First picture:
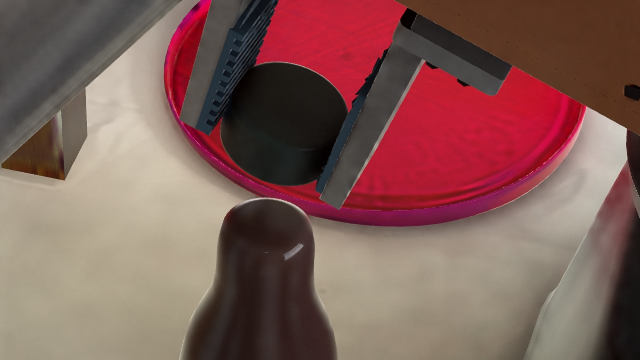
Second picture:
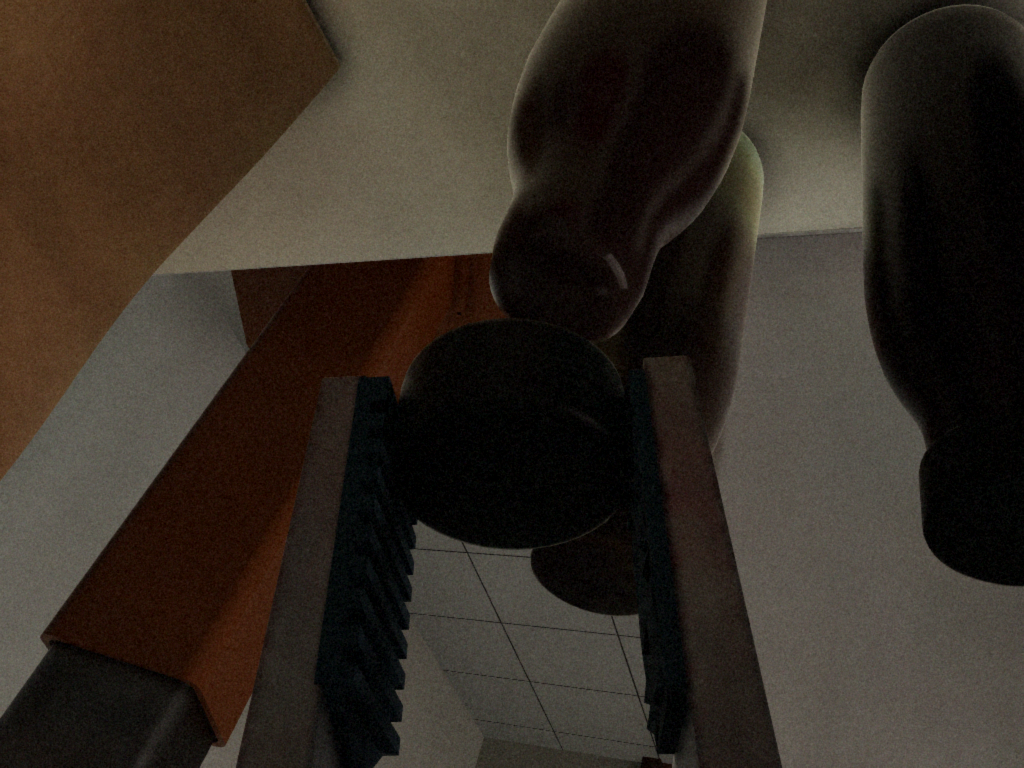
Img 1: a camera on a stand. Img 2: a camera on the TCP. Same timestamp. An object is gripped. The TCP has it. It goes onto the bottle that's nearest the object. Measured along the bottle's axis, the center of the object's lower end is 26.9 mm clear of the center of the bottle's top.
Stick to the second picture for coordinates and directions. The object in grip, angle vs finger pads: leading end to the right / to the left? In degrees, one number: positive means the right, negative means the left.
2

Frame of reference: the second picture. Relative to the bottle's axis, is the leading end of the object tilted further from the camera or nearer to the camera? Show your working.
Leading end at (513, 400)
10 mm back along its center line: (510, 454)
If it were straight, that would be at (492, 452)
The difference has a component of 3.1 px nearer to the camera
At about 4.63 px/mm, that's 3.1 / 4.63 = 0.7 mm
Its back end leans asin(0.7 / 10) = 4° that way, so its leading end points further from the camera
Final answer: further

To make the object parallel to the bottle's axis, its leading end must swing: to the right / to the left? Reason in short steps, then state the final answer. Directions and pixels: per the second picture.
Leading end at (513, 400)
10 mm back along its center line: (510, 454)
If it were straight, that would be at (492, 452)
The difference has a component of 17.2 px to the right
At about 7.49 px/mm, that's 17.2 / 7.49 = 2.3 mm
Its back end leans asin(2.3 / 10) = 13° that way, so its leading end points to the left
Final answer: right

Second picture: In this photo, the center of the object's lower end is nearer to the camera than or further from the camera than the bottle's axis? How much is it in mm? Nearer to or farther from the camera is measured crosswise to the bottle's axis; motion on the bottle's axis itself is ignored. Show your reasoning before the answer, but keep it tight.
The second picture: leading end at (513, 400), bottle at (556, 298)
The first picture: leading end at (277, 141), bottle at (267, 222)
Let g be the gap along the axis, d the offset away from the second picture's camera, and s the offset to the right in the second picture
s ≈ -0.6 mm
In the second picture it looks 15.6 mm out along the axis: 0.66 g + 0.76 d = 15.6
In the first picture it looks 21.4 mm out along the axis: 0.73 g - 0.51 d - 0.45 s = 21.4
Solving: g = 26.9 mm, d = -2.9 mm
Final answer: nearer, 2.9 mm
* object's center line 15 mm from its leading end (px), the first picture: (292, 103)
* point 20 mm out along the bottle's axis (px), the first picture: (270, 167)
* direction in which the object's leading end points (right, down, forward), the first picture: [-0.28, 0.65, 0.71]
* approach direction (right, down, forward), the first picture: [-0.06, 0.75, 0.66]
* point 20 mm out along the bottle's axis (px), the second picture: (525, 381)
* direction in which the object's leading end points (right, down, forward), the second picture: [0.03, -0.70, 0.71]
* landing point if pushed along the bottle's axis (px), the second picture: (557, 285)
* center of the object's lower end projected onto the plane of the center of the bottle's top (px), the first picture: (272, 216)

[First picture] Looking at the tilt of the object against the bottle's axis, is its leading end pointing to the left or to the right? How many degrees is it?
left, 13°

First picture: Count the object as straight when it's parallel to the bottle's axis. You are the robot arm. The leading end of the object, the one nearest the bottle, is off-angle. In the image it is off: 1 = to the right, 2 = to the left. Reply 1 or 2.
2
